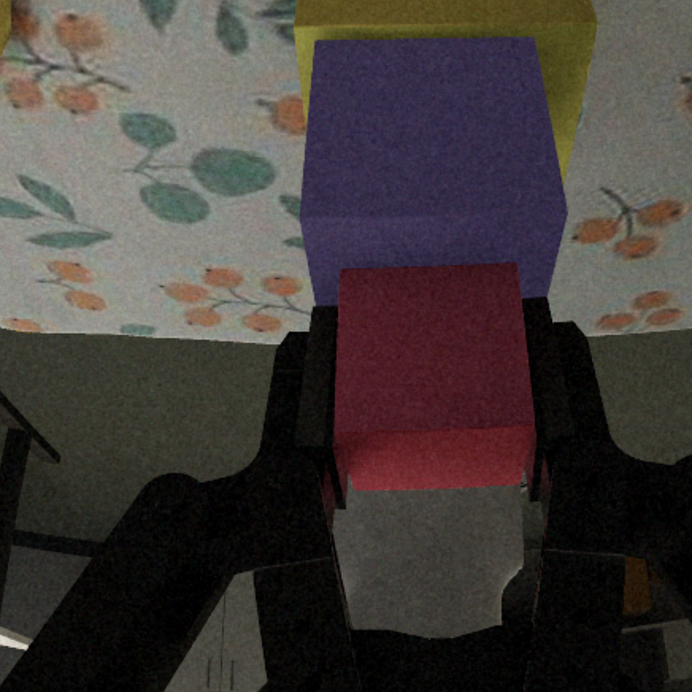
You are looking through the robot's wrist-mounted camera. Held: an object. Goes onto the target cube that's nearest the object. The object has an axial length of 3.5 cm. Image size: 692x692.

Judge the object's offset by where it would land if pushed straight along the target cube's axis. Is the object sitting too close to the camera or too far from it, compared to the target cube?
Too far
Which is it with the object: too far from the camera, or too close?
Too far from the camera, 4.4 mm.
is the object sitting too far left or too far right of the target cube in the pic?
too far left
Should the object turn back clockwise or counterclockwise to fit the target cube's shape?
clockwise
